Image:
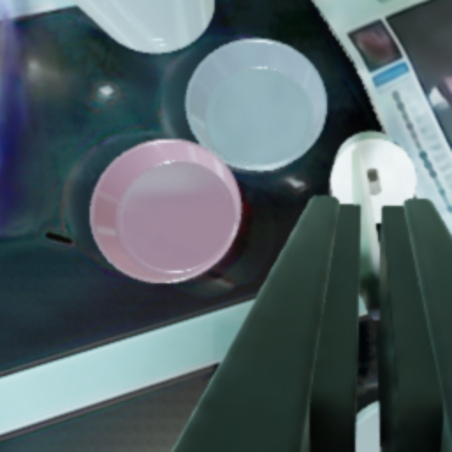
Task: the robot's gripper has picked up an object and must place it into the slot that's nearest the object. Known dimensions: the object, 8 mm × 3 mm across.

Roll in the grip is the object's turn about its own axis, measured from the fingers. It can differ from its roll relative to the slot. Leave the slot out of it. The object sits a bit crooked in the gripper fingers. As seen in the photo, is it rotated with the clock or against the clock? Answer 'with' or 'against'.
against

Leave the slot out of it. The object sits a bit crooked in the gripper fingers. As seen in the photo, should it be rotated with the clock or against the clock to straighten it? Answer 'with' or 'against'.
with

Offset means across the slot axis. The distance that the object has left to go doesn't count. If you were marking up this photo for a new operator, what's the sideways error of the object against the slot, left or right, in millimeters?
Left, 5 mm

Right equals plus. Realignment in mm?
5 mm

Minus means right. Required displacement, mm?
-5 mm

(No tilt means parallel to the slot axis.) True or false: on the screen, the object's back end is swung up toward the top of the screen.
False

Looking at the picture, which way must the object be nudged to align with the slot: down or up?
Down

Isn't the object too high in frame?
Yes

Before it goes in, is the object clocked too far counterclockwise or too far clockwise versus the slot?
counterclockwise
